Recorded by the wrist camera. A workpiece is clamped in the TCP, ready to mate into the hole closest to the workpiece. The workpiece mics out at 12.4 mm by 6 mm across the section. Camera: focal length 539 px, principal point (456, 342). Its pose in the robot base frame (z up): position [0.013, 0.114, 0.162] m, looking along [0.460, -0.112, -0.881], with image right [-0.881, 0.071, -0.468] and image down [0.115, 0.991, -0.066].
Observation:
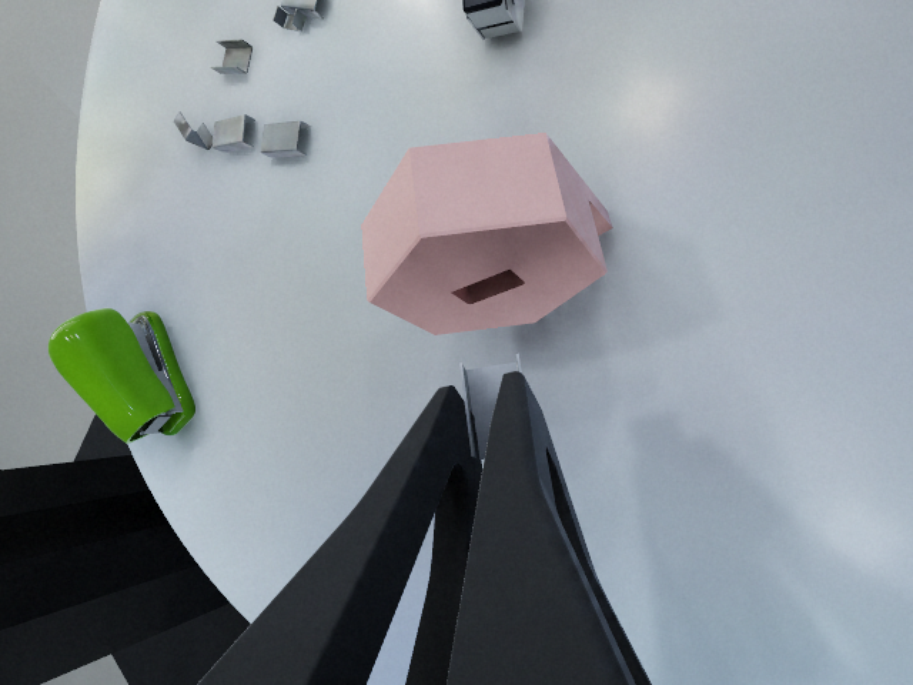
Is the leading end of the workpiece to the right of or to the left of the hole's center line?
left
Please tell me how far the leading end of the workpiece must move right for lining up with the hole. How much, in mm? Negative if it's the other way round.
2.4
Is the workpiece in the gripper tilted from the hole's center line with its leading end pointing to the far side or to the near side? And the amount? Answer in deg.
1° to the near side
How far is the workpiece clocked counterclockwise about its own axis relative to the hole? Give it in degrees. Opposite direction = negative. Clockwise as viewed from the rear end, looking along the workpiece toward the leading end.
-22
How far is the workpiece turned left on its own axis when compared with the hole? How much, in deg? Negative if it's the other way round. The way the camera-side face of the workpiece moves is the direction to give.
-22
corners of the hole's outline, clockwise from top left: (450, 292), (509, 269), (526, 283), (469, 305)
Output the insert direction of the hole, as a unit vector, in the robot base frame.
[0.18, -0.96, -0.21]
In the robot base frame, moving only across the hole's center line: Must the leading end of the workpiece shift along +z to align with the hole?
no
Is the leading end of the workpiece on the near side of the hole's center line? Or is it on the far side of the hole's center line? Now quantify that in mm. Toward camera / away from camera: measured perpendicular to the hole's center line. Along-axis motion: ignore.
5.2 mm to the near side
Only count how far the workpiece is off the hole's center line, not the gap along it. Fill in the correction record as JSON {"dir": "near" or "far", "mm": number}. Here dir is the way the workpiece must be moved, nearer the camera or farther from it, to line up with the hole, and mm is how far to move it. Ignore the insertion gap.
{"dir": "far", "mm": 5.2}
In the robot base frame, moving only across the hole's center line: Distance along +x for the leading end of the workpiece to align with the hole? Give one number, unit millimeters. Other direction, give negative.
-0.3
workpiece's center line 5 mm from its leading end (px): (493, 385)
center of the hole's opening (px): (488, 288)
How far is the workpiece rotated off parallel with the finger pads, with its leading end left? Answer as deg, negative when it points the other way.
1
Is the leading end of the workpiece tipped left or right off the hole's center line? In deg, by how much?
1° right
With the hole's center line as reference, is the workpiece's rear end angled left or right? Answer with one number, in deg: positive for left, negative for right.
1
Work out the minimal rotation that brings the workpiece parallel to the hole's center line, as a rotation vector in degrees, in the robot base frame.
[1, 0, 1]
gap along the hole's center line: 20.2 mm
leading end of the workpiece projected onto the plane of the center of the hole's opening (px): (476, 279)
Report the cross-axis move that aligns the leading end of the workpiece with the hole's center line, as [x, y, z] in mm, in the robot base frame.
[-0.3, 1.2, -5.6]
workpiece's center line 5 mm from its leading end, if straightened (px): (493, 385)
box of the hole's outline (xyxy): [450, 269, 526, 305]
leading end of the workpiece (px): (490, 362)
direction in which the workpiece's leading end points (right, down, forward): [-0.12, -0.93, 0.35]
